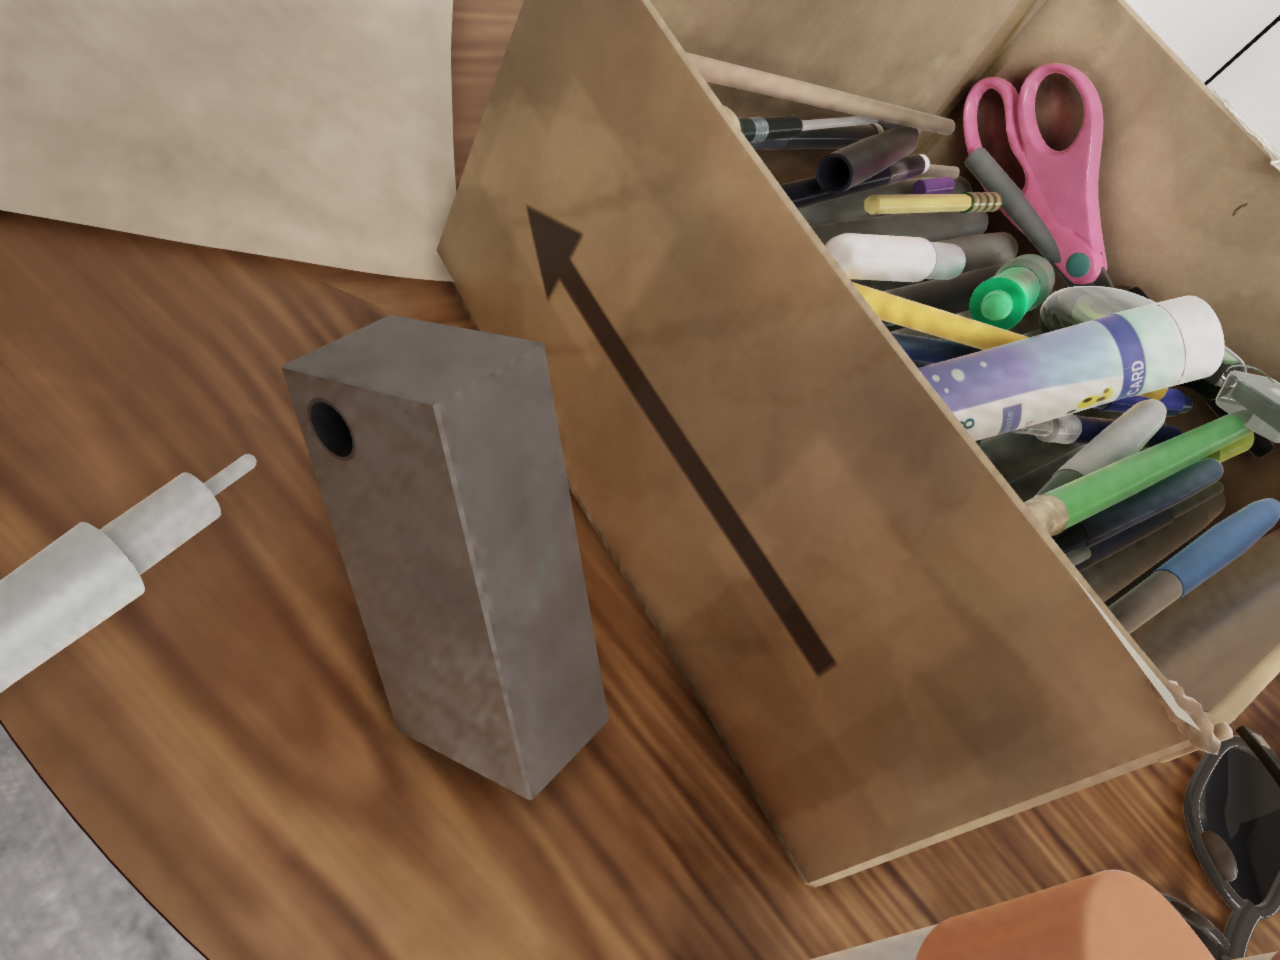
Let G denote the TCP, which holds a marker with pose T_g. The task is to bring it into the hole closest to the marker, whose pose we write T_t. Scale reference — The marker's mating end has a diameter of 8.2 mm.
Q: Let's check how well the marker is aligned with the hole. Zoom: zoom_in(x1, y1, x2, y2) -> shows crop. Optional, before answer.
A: zoom_in(0, 250, 430, 680)
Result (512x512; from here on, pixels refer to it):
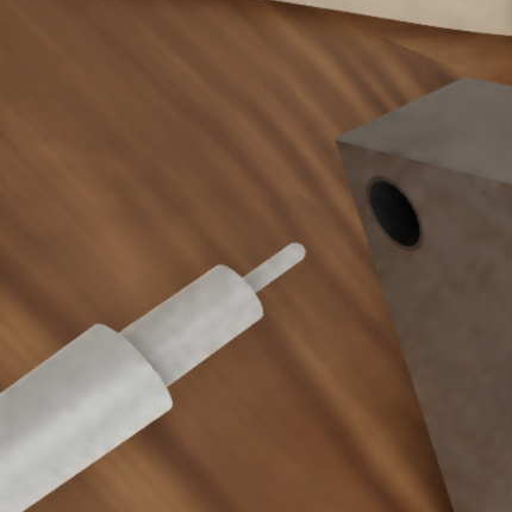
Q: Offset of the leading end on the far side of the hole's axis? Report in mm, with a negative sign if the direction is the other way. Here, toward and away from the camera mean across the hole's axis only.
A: +3.2
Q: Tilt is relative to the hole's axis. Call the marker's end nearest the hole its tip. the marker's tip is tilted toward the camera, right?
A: yes
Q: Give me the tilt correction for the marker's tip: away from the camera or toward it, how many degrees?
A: Away from the camera, 3°
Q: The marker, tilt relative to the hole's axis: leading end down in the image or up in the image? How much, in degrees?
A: up, 7 degrees
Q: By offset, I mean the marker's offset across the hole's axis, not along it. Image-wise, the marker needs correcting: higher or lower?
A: Lower
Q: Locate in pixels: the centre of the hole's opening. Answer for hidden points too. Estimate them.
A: (394, 213)
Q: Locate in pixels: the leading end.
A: (302, 247)
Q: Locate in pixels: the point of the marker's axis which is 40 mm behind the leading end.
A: (15, 450)
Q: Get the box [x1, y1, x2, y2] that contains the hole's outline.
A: [369, 180, 419, 246]
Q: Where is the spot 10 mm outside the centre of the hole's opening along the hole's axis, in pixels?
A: (333, 246)
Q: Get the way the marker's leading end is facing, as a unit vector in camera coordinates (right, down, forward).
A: [0.55, -0.57, 0.60]
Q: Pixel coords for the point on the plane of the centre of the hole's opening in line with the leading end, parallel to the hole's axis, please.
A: (377, 207)
